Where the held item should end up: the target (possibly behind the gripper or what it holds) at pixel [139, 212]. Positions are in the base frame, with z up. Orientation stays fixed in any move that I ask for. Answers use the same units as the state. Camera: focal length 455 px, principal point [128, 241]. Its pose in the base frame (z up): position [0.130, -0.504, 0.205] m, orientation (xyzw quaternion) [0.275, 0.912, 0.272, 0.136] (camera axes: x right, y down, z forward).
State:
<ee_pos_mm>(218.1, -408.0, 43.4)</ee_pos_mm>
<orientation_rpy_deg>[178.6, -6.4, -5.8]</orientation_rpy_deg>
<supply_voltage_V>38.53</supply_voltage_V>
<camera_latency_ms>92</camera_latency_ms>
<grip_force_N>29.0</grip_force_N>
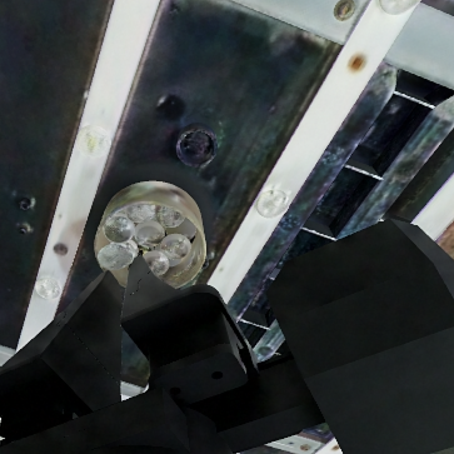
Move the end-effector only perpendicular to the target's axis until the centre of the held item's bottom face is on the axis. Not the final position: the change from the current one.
(-10.0, 0.5, 0.0)
